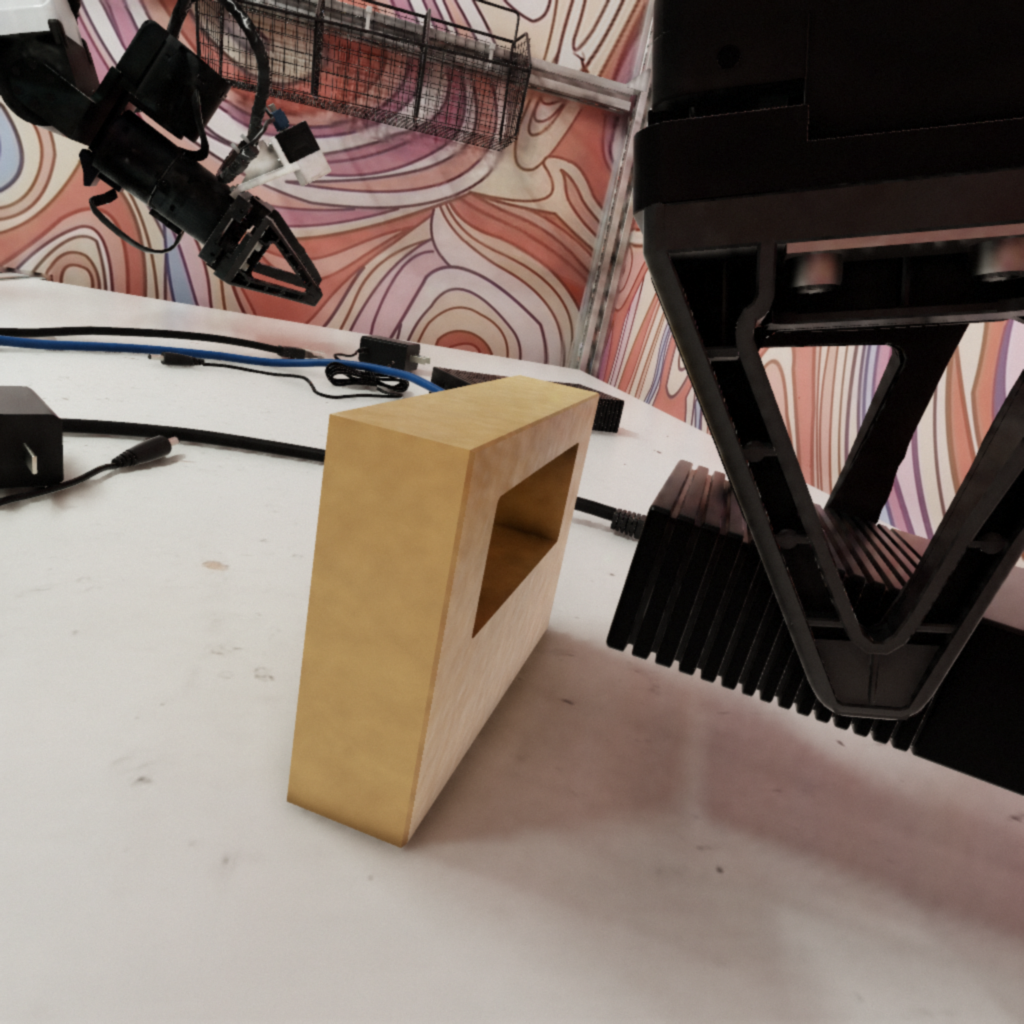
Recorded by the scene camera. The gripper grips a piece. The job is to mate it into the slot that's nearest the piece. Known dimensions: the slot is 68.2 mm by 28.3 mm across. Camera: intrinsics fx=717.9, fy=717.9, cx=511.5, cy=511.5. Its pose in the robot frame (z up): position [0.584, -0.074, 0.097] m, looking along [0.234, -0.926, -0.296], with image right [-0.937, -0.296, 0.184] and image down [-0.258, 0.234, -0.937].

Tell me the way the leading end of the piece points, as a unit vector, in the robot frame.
[1.00, -0.01, 0.06]
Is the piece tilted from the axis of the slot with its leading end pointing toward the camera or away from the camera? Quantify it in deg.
0°
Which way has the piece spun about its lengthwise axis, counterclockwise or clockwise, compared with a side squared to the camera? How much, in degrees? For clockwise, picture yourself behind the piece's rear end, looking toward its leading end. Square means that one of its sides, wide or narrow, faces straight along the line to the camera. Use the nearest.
Counterclockwise, 14°
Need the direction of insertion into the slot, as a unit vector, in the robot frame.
[1.00, 0.00, 0.00]
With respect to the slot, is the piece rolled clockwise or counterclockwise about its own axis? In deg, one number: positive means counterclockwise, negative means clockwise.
-3
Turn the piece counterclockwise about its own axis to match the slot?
Yes
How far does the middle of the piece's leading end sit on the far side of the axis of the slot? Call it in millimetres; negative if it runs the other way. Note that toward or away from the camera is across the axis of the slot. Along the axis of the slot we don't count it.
-1.6
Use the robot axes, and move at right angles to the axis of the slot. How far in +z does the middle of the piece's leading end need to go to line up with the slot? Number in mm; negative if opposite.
-4.5
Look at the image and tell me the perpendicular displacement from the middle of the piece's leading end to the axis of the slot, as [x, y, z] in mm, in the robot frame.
[0.0, -0.3, -4.5]
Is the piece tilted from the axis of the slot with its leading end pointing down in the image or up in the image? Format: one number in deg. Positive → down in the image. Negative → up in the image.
-3
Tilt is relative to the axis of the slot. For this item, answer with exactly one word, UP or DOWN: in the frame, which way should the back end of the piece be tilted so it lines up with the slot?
UP
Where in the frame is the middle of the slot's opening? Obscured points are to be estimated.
(534, 524)
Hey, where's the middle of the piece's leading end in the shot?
(645, 534)
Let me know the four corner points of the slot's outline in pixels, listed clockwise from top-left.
(498, 497), (579, 441), (557, 540), (471, 640)
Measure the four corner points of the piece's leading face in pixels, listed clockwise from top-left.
(677, 456), (645, 554), (599, 646), (646, 502)
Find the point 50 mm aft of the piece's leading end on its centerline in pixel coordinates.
(888, 615)
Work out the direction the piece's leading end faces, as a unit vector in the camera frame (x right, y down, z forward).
[-0.92, -0.31, 0.23]
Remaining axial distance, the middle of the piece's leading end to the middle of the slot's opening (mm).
24.3 mm
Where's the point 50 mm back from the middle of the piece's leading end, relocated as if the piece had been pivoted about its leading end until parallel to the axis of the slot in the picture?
(893, 601)
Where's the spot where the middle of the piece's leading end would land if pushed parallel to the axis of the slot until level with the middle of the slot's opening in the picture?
(538, 505)
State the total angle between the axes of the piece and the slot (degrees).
3°
